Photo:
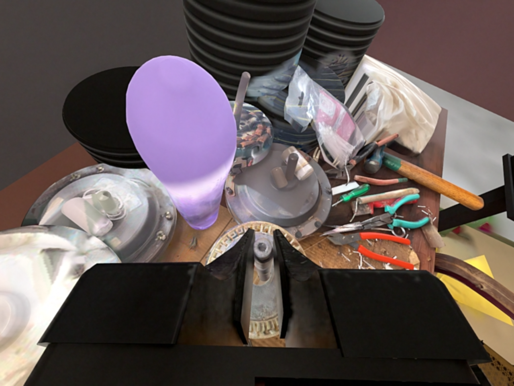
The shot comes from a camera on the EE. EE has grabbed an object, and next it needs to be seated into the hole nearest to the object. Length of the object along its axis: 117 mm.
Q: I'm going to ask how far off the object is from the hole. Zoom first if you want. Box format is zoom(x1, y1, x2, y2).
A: zoom(210, 220, 310, 320)
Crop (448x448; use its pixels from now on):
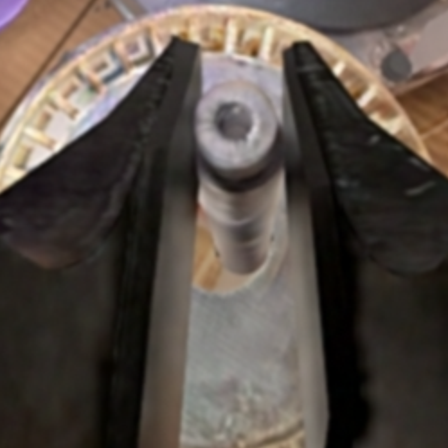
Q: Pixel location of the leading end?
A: (242, 245)
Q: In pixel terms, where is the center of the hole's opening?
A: (220, 235)
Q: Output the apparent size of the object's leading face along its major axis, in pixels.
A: 58
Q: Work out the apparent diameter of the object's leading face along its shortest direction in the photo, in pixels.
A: 54
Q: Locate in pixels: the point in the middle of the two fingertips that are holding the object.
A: (237, 34)
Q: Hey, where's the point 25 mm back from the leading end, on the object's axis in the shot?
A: (241, 229)
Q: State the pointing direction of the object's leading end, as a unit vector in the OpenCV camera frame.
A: [0.04, 0.51, 0.86]
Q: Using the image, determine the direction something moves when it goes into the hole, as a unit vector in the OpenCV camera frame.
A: [-0.14, 0.46, 0.88]
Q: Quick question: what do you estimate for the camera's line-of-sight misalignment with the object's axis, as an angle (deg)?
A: 8
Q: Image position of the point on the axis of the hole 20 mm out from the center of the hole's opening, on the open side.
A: (233, 226)
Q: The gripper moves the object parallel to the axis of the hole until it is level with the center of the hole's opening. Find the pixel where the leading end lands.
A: (239, 247)
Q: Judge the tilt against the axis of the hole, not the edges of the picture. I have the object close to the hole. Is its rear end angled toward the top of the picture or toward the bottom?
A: Top
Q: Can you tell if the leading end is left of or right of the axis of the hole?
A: right
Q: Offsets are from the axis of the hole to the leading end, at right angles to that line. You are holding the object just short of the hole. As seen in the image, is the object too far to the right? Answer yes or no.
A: Yes
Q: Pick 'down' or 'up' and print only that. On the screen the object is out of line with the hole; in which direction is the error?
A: down
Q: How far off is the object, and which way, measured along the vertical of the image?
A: 2.9 mm toward the bottom
